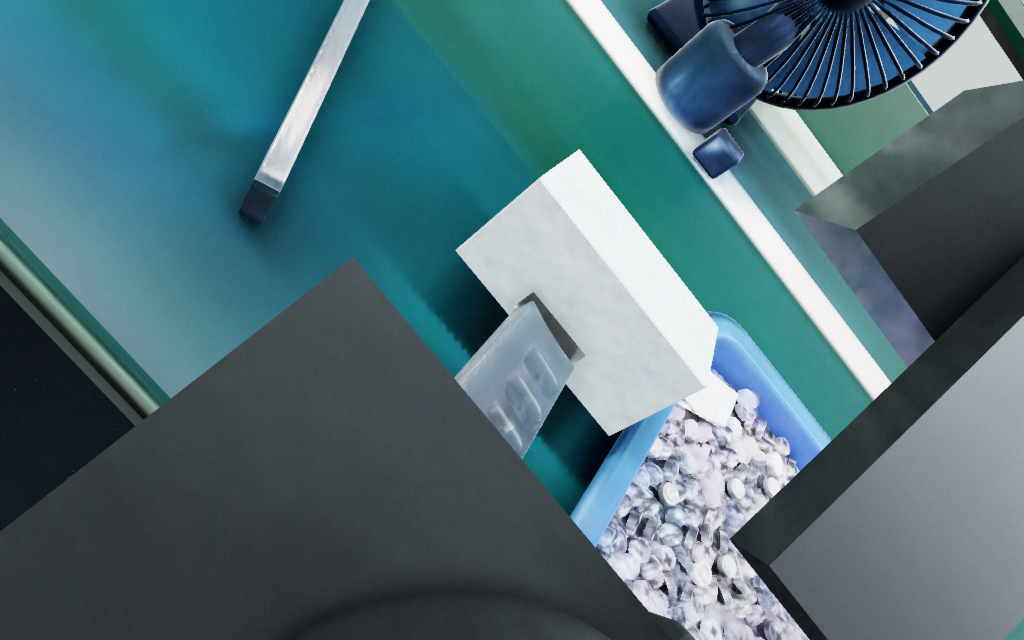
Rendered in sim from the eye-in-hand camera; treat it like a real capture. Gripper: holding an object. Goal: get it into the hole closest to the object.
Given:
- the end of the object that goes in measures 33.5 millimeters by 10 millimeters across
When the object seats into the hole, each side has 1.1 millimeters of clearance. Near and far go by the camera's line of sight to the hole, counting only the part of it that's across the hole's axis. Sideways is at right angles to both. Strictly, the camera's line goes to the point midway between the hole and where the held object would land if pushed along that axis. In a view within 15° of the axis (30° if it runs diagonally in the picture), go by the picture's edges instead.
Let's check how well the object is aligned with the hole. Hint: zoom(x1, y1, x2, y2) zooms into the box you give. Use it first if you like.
zoom(440, 220, 630, 410)
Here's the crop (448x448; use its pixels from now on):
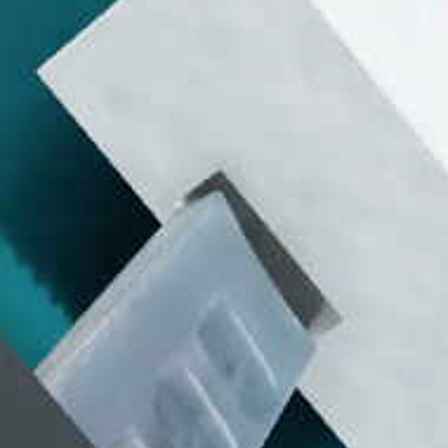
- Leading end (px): [247, 279]
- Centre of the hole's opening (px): [258, 261]
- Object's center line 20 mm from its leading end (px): [208, 333]
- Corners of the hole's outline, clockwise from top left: [173, 203], [220, 168], [344, 320], [295, 350]
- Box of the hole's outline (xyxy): [173, 168, 344, 350]
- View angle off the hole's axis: 32°
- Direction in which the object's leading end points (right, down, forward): [0.36, -0.42, 0.84]
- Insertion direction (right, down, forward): [0.36, -0.42, 0.83]
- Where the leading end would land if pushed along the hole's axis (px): [267, 249]
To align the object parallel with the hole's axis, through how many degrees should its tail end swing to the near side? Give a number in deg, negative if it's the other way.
0
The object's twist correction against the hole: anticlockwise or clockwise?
The twist correction is anticlockwise.
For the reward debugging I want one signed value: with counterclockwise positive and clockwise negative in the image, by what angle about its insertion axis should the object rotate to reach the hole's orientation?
8°
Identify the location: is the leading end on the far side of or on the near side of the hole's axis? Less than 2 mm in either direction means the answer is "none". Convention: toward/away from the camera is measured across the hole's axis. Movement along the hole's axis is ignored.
Near side
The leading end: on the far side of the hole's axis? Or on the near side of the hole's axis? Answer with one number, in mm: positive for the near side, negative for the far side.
3.2
